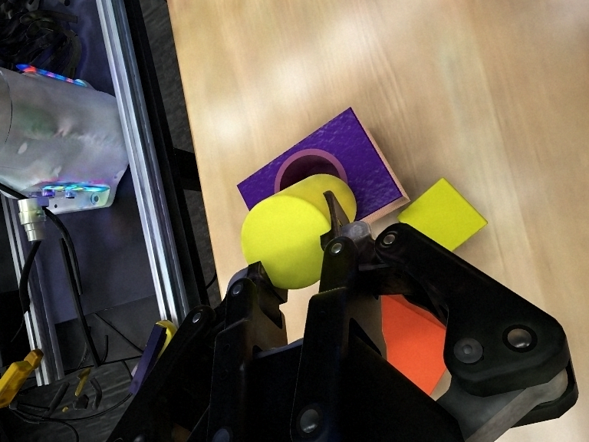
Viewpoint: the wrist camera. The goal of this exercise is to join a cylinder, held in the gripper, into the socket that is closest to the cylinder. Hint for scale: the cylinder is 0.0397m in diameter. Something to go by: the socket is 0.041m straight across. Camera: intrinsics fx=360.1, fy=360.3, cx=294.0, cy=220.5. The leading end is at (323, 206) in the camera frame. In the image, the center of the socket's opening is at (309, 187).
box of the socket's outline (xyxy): [279, 155, 341, 220]
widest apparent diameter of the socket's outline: 66 px
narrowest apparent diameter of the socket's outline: 61 px
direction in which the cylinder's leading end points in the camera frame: [0.27, -0.23, 0.93]
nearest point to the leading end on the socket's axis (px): (306, 186)
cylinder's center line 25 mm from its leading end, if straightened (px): (308, 205)
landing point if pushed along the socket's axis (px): (326, 207)
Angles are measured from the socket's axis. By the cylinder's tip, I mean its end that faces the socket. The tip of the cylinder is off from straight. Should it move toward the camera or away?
toward
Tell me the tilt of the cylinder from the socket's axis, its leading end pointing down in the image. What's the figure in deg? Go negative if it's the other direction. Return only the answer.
-12
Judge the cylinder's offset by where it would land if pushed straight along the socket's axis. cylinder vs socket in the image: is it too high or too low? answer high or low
low
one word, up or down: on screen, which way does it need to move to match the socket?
up
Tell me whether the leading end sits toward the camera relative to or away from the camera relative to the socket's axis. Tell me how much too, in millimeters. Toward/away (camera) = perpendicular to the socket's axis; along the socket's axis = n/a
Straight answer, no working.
13.2 mm toward
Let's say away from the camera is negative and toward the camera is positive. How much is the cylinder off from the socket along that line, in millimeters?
+13.2 mm
